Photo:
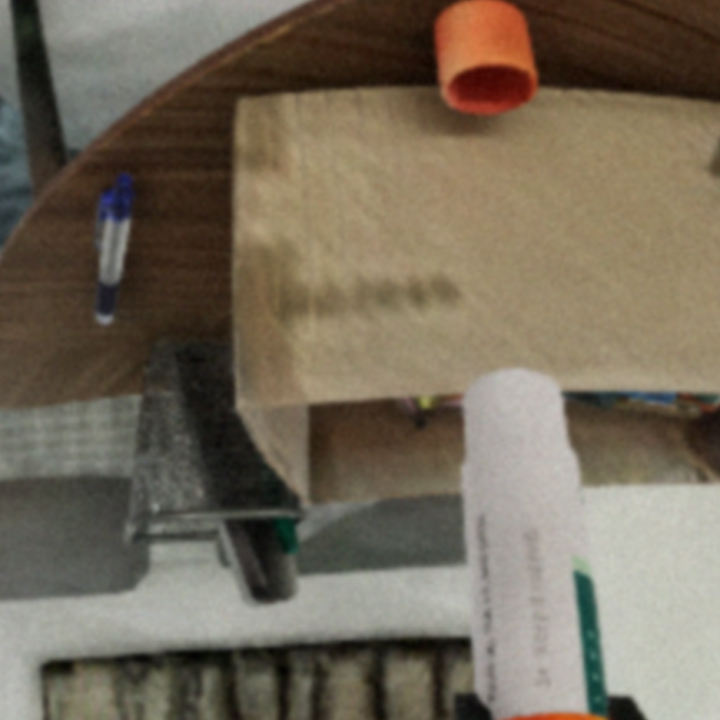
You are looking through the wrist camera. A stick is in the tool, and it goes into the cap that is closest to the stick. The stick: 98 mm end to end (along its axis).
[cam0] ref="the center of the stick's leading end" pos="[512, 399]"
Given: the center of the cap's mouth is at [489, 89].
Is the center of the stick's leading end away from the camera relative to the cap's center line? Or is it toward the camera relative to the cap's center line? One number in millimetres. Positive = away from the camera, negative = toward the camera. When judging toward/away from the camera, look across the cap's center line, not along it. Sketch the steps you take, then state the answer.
Leading end at [512, 399], cap at [489, 89]
Gap along the axis ≈ 92.4 mm
Pushed straight in, it lands at [474, 82]
Its miss has a component of 8.4 px toward the camera
Scale that way ≈ 2.02 px/mm
Offset = 8.4 / 2.02 = 4.2 mm
Answer: -4.2

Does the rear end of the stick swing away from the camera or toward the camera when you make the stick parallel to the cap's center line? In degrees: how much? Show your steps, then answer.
If it were straight, the stick would be seen about 76° from end-on
It's seen about 54° from end-on
Its rear end leans 76 - 54 = 22° toward the camera, so its leading end points away from the camera
Answer: Away, 22°

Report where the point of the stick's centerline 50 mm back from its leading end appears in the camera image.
[532, 592]

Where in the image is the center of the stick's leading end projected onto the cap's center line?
[528, 402]
